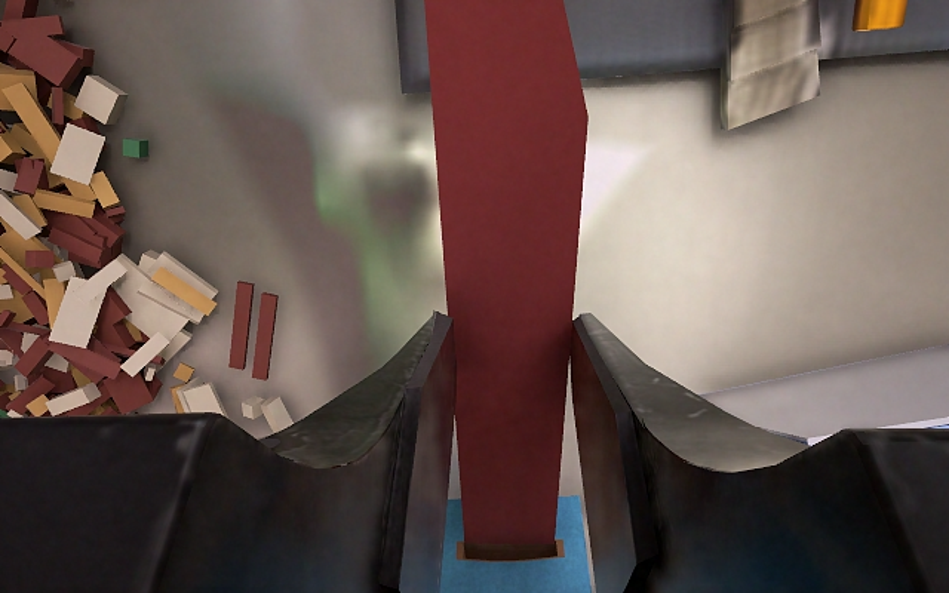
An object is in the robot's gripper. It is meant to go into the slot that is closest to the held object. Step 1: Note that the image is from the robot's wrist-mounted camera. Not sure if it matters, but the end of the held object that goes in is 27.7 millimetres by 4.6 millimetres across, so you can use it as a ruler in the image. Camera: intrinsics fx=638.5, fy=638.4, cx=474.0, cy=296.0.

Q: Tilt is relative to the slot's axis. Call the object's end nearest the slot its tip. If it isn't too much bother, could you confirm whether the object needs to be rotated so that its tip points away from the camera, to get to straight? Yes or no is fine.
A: Yes

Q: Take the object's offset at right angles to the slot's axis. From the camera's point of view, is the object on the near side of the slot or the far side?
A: The far side.

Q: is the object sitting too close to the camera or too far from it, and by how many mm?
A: too far from the camera, 2.1 mm
